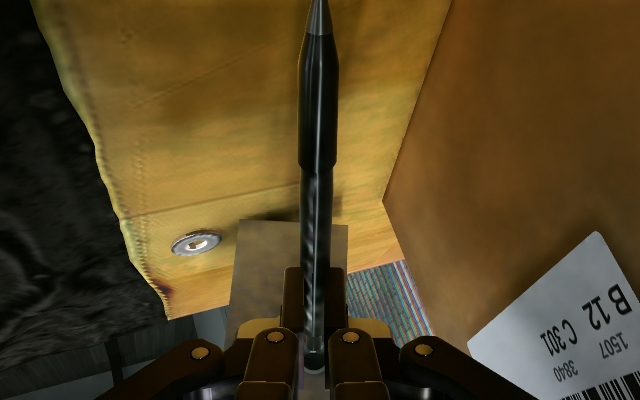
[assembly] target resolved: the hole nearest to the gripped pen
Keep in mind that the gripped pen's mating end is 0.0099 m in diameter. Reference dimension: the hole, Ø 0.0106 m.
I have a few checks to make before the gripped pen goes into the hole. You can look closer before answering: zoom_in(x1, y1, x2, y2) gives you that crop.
zoom_in(280, 300, 380, 400)
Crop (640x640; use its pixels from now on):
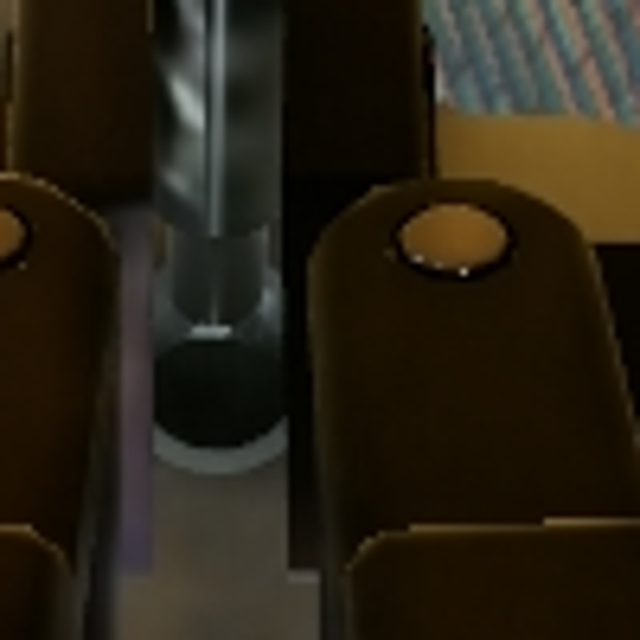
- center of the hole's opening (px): (217, 361)
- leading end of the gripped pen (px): (216, 284)
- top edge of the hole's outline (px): (217, 273)
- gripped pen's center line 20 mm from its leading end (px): (219, 96)
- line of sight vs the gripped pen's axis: 32°
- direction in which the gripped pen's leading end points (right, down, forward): [-0.02, 0.72, 0.70]

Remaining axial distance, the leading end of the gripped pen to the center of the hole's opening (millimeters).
Hard to tell when looking along the axis: probably 0 to 23 mm. A look from the side would settle it.
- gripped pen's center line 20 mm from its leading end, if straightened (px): (221, 212)
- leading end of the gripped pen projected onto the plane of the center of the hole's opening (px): (215, 292)
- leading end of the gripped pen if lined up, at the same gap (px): (217, 354)

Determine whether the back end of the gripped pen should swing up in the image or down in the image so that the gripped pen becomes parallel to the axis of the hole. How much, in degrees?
down, 20°

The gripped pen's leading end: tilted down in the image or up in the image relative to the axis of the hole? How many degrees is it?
down, 20°

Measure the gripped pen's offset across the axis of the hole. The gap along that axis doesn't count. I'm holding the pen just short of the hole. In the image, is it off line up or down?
up

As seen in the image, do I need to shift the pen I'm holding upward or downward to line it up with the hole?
downward
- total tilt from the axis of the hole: 20°
